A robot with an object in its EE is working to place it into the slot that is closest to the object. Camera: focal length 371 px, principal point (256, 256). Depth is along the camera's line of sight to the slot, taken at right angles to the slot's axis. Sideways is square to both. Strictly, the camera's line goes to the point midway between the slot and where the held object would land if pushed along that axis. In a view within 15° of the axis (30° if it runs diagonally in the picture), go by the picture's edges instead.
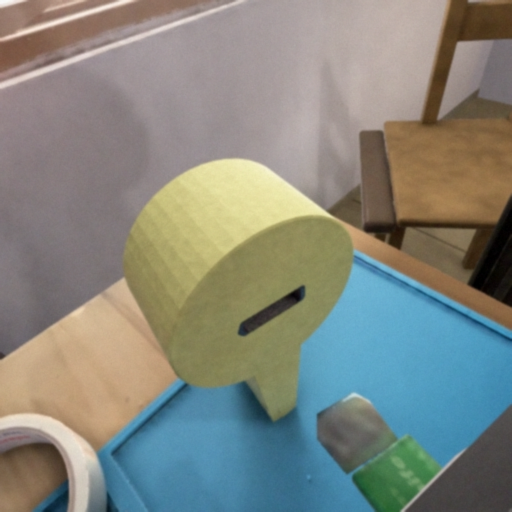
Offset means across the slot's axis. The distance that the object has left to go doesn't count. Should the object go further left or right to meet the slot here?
right
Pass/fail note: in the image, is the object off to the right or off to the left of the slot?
Off to the left
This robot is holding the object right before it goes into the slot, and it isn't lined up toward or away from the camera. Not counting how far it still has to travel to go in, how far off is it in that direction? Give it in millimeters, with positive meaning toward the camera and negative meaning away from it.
-10 mm
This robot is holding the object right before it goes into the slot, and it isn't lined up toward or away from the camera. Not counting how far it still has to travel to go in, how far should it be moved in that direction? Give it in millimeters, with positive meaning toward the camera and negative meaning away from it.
+10 mm
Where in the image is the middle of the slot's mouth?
(272, 311)
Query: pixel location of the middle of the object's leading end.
(332, 402)
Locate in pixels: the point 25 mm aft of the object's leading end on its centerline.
(394, 476)
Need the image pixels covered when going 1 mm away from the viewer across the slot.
1.4
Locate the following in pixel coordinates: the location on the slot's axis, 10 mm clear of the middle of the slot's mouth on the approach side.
(289, 331)
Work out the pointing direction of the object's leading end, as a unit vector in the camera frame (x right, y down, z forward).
[-0.55, -0.55, 0.63]
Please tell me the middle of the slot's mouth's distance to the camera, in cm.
13.1 cm
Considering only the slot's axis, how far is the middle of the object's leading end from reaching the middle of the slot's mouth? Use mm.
33 mm
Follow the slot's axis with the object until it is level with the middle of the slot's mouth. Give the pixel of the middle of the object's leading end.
(271, 329)
